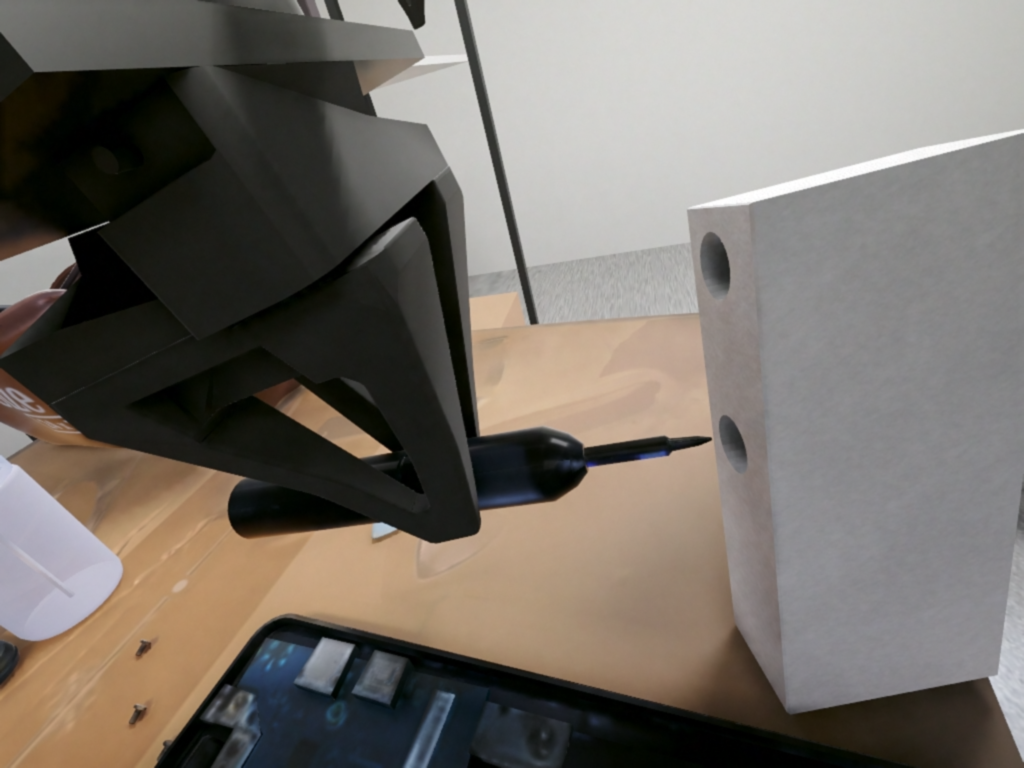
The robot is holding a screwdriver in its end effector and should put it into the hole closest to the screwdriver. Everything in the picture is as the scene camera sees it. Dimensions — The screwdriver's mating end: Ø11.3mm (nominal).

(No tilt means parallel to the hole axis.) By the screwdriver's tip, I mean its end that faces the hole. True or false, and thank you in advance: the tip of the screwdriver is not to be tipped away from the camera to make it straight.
False
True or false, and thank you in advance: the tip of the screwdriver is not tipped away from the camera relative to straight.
True
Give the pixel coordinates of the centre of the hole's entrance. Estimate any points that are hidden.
[732, 444]
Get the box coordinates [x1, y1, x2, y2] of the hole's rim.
[718, 415, 747, 474]
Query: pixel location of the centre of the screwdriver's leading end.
[711, 438]
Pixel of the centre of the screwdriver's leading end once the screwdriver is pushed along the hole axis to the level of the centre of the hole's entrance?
[730, 434]
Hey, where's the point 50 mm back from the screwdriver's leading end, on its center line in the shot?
[504, 469]
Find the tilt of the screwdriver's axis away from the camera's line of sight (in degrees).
82.6 degrees
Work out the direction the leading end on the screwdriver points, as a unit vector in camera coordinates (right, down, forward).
[0.95, -0.19, -0.25]
